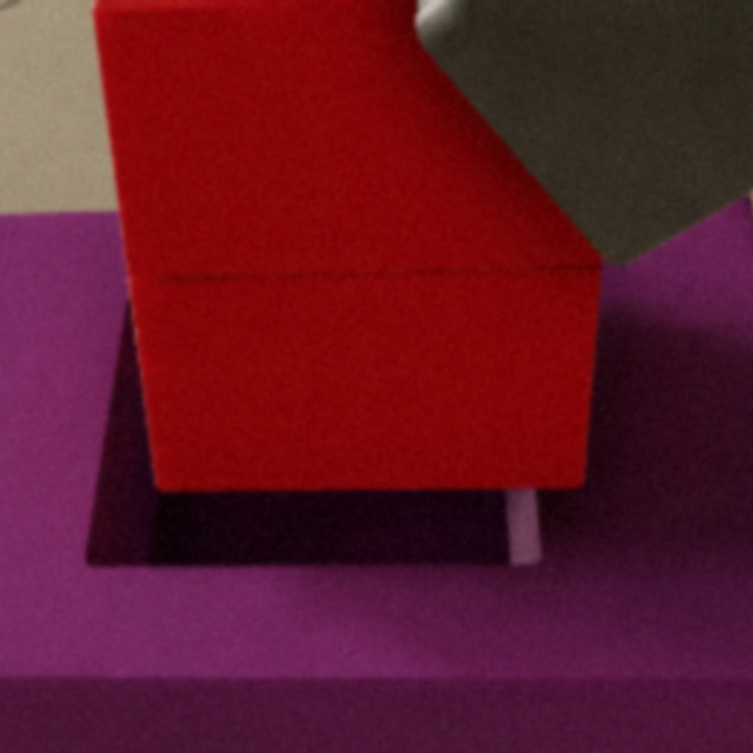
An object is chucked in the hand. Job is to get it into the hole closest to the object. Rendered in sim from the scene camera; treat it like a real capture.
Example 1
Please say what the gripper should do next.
Tilt the object's top 5° toward the camera, pivoting on its leading end. Shift the object 4.6 mm left. Then slide it straight in.
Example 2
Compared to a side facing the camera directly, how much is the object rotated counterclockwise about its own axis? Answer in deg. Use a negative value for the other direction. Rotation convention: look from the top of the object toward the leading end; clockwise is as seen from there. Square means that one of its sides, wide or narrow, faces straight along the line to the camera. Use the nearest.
-2
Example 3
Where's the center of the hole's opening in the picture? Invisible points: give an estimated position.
[315, 409]
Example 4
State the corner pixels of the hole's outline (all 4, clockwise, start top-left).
[129, 282], [516, 272], [541, 564], [83, 566]
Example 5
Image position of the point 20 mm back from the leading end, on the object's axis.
[363, 144]
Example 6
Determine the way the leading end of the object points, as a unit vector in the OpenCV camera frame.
[0.09, 0.75, 0.66]
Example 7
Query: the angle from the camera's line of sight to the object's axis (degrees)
54°
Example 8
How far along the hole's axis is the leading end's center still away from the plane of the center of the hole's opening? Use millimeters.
4.8 mm
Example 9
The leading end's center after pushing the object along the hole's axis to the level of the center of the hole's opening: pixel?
[370, 406]
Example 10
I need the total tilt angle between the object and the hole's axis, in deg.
5°
